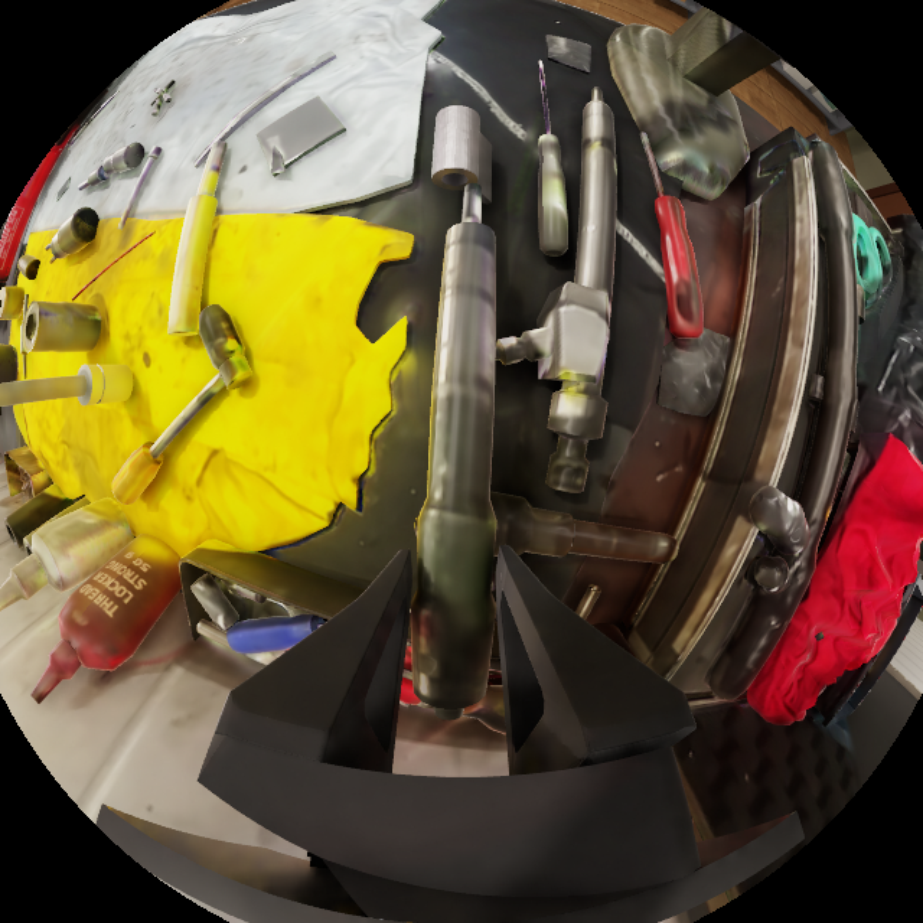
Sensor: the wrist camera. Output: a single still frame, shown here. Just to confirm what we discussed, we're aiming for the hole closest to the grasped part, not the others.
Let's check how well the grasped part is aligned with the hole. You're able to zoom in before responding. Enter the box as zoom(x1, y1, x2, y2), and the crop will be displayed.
zoom(420, 80, 570, 230)
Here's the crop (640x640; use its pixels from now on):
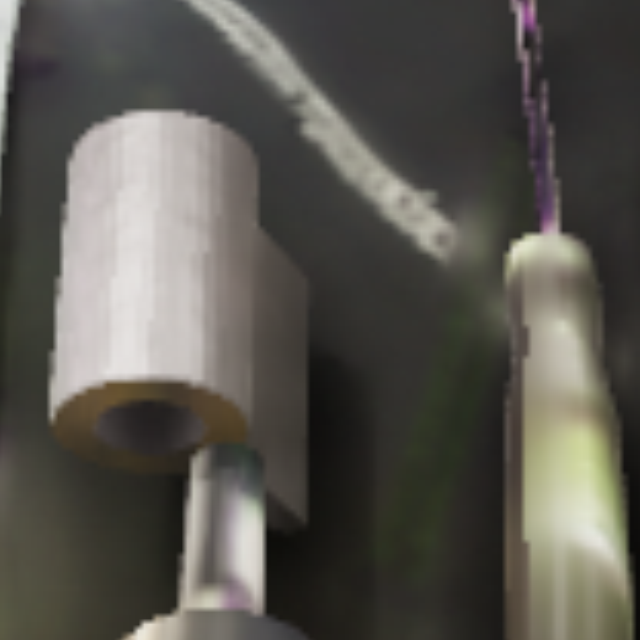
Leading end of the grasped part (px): (228, 462)
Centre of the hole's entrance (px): (149, 427)
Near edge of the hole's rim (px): (149, 400)
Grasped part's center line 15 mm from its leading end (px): (223, 565)
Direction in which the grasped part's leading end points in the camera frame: [0.04, -1.00, 0.02]
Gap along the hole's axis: 2 mm
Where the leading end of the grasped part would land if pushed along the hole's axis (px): (228, 450)

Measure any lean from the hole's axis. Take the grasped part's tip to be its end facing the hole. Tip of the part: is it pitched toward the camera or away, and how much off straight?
Away, 15°

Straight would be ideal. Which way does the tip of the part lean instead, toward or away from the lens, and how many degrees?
Away from the lens, 15°

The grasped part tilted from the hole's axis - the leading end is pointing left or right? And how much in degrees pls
Right, 1 deg

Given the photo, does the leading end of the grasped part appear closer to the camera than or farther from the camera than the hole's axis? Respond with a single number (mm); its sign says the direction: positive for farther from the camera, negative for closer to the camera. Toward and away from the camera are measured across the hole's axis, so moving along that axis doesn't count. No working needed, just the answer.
+4

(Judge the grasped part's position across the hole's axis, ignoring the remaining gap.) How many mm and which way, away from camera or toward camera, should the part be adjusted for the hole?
4 mm toward the camera.
